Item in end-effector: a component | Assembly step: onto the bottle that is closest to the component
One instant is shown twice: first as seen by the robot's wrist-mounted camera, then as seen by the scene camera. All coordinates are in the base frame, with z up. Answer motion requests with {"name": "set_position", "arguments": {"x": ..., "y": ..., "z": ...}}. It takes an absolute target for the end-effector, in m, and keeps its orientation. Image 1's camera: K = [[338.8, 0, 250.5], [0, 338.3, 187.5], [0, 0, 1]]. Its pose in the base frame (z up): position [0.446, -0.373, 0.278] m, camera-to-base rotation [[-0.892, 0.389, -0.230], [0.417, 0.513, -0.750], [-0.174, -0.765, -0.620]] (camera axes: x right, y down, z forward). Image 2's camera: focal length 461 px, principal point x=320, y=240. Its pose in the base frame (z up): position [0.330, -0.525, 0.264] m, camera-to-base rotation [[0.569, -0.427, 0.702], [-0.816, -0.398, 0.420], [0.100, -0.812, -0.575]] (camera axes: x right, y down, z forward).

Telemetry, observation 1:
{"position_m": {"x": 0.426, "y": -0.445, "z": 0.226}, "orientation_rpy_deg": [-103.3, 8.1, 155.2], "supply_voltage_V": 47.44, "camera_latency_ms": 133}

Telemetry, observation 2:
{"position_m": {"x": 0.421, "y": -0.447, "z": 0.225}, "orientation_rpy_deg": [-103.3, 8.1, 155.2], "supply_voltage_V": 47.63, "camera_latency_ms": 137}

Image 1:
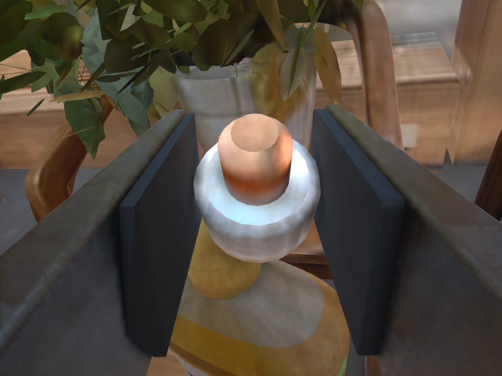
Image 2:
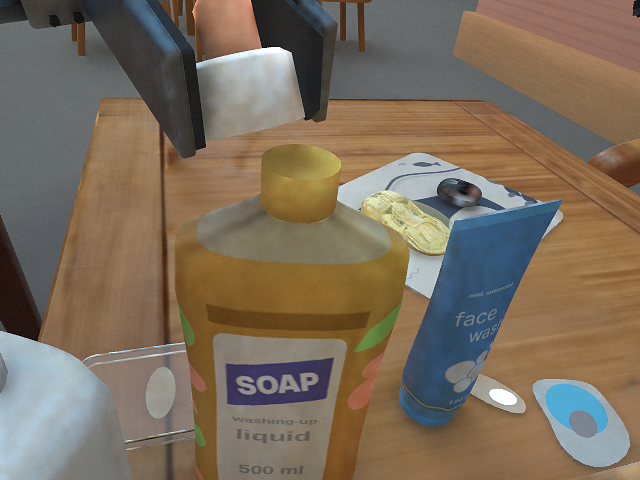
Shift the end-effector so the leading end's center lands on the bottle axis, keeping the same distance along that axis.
{"name": "set_position", "arguments": {"x": 0.434, "y": -0.456, "z": 0.225}}
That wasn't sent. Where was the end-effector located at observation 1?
{"x": 0.426, "y": -0.445, "z": 0.226}
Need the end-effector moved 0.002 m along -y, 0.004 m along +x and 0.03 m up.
{"name": "set_position", "arguments": {"x": 0.425, "y": -0.449, "z": 0.255}}
